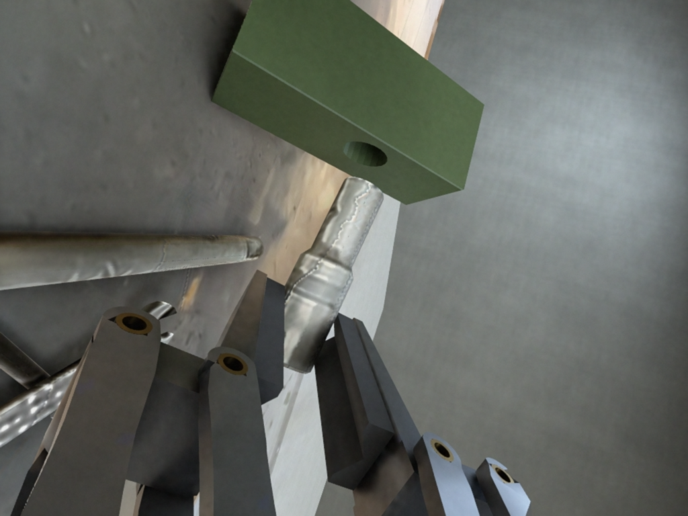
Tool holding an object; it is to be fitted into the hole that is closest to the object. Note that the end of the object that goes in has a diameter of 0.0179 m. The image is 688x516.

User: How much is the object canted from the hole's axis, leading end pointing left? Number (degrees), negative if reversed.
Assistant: -8
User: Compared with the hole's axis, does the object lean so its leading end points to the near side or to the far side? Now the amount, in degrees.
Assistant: near side, 1 deg
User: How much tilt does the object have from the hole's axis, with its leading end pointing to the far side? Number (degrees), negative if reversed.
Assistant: -1
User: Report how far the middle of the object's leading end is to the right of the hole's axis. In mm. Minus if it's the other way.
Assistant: 4
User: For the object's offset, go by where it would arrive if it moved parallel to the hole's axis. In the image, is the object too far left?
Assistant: No
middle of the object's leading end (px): (364, 188)
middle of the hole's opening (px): (364, 154)
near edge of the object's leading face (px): (367, 180)
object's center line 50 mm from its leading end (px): (311, 300)
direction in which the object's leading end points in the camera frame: [0.42, -0.89, 0.18]
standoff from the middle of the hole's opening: 14 mm
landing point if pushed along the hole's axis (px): (373, 157)
